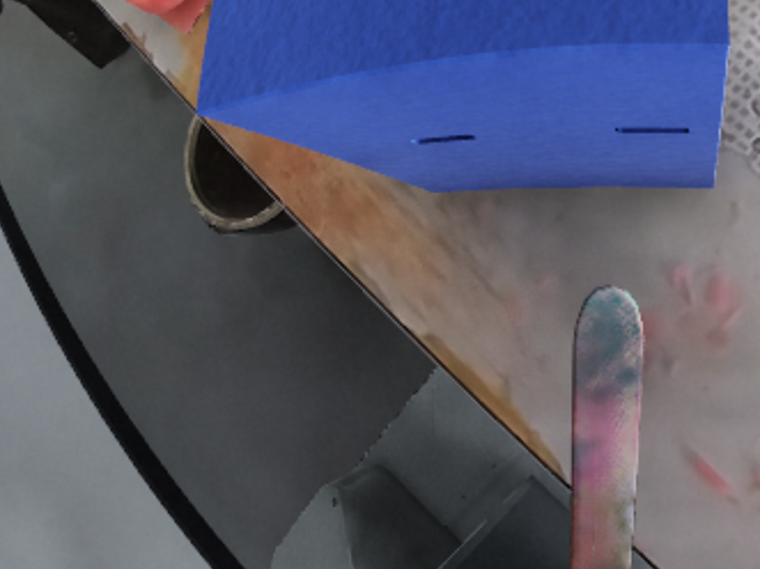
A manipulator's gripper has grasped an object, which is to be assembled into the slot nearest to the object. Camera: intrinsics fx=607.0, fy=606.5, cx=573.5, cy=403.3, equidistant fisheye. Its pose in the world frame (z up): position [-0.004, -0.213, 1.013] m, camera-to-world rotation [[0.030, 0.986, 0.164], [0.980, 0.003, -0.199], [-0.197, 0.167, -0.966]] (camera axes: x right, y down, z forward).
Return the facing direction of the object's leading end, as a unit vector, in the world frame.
[-1.00, 0.05, -0.04]

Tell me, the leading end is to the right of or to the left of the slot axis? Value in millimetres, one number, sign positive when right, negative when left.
-6.6

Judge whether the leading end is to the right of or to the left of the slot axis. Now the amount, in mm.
left, 6.6 mm

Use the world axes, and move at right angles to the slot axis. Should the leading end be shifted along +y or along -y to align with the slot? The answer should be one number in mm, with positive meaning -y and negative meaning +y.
-6.4

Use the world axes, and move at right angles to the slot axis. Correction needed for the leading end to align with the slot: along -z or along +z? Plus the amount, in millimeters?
-z, 2.4 mm

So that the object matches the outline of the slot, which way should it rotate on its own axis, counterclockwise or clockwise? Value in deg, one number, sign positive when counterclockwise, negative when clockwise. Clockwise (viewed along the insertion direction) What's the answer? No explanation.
7
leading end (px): (610, 284)
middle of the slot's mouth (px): (652, 130)
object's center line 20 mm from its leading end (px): (606, 402)
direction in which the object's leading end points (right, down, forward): [0.03, -0.99, -0.14]
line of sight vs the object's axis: 87 degrees
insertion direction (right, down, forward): [0.02, -0.98, -0.17]
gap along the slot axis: 27.5 mm
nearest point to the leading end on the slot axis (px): (649, 286)
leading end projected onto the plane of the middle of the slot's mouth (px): (613, 126)
